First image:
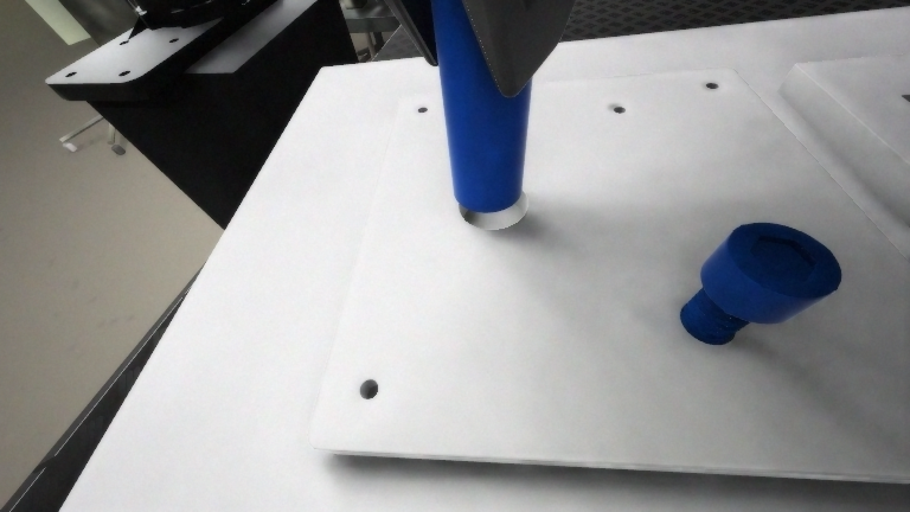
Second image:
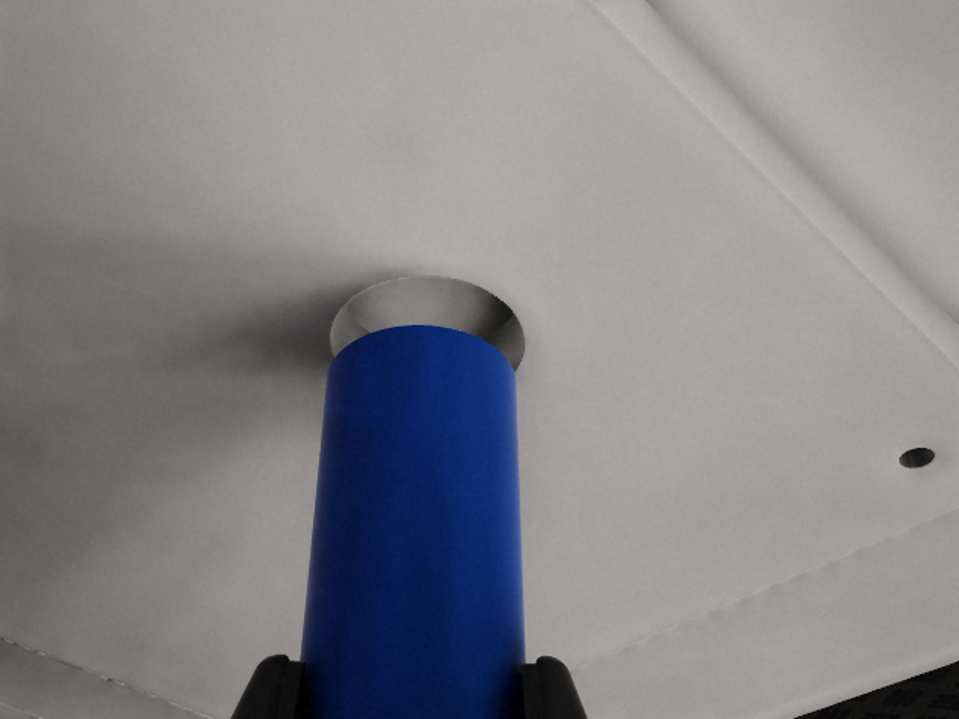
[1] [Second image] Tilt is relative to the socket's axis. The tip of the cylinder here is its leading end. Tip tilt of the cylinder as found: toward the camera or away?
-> As found, the tip is tilted 2.9° toward the camera.

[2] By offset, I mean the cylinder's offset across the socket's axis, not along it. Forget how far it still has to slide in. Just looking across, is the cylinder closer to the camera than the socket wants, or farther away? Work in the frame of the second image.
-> closer

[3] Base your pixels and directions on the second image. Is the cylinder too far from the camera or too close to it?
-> Too close to the camera, by 2.0 mm.

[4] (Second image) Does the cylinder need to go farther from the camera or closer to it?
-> Farther from the camera, by 2.0 mm.
